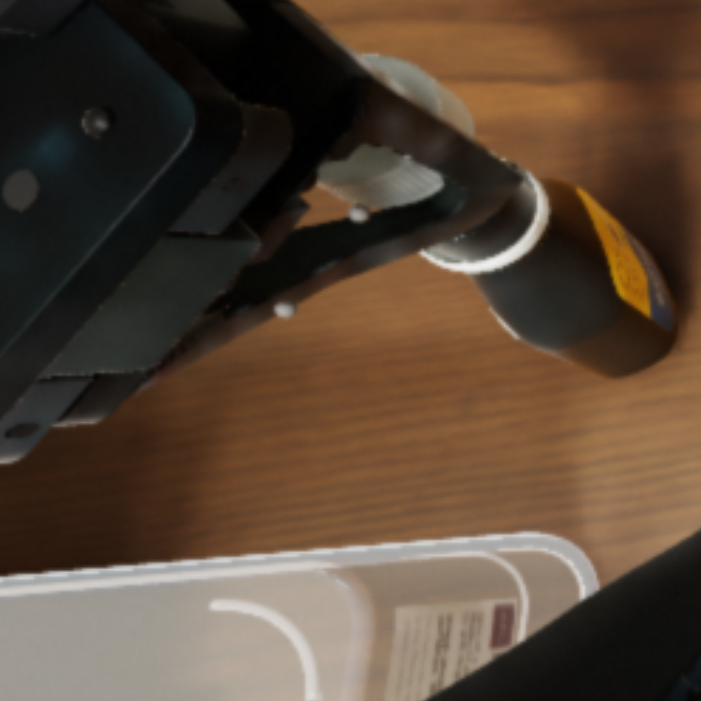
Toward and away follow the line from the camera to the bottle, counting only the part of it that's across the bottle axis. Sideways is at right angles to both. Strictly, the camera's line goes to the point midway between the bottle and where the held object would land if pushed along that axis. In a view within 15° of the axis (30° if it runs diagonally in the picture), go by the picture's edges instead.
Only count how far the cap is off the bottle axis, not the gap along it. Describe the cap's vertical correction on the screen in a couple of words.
Move it down
